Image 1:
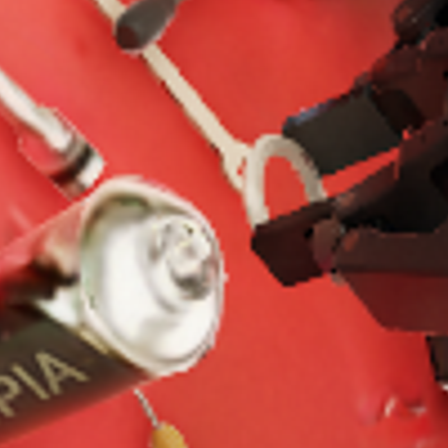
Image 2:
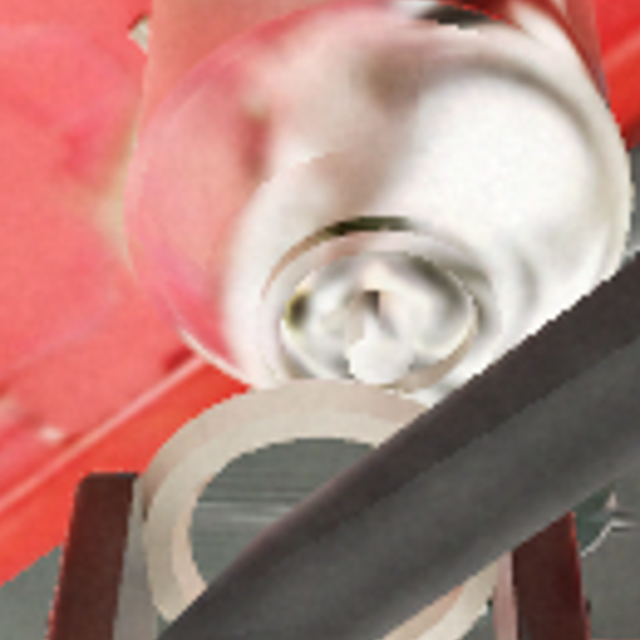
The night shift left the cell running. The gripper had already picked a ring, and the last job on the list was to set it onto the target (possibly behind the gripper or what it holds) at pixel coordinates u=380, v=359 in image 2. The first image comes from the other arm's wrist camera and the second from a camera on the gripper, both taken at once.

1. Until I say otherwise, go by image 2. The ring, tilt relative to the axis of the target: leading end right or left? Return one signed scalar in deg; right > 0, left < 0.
0.6
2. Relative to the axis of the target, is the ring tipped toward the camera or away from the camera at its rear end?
toward
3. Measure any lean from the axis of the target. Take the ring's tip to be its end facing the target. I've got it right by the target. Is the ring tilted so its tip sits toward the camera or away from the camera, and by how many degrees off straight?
Tip away from the camera, 8.2°
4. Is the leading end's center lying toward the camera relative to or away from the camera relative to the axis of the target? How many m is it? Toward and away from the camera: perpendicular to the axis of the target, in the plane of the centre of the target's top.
0.0051 m toward
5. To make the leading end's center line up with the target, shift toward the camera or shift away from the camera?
away
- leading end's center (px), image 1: [280, 204]
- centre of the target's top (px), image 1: [200, 246]
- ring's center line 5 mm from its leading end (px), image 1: [291, 200]
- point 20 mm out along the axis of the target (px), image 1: [239, 224]
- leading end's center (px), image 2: [321, 524]
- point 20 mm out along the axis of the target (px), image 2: [383, 477]
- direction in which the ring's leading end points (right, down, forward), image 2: [0.04, -0.68, 0.73]
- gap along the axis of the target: 0.0319 m
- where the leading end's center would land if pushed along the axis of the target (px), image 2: [320, 328]
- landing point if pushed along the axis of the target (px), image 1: [216, 239]
